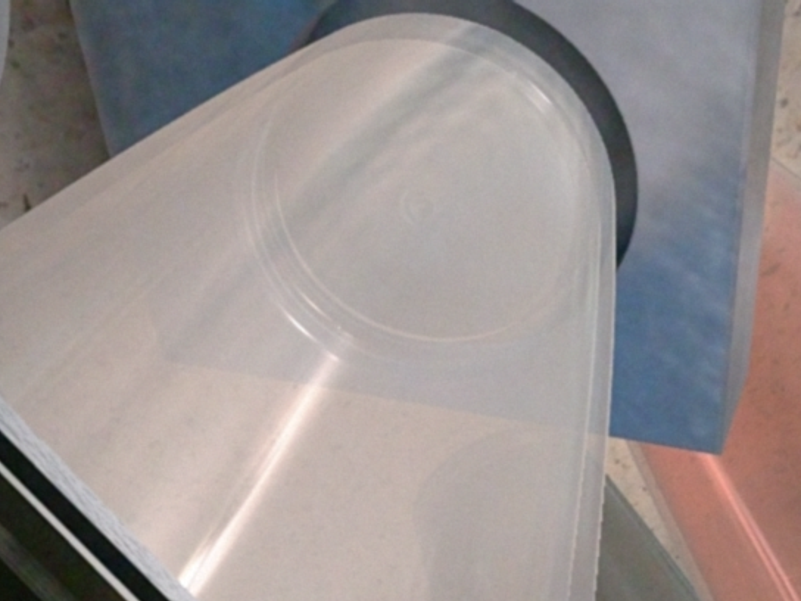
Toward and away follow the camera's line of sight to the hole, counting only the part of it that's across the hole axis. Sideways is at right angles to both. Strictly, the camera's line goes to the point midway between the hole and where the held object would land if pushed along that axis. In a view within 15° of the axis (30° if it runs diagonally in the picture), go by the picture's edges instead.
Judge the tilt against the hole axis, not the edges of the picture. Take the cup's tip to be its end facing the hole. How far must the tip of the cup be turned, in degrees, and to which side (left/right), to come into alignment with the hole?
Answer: 4 degrees, right

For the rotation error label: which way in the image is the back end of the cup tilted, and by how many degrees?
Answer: Right, 4°

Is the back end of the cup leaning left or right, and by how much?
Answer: Right, 4°

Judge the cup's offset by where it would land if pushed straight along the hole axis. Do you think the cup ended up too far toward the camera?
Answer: No

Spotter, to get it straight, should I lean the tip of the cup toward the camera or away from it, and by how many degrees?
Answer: Toward the camera, 7°
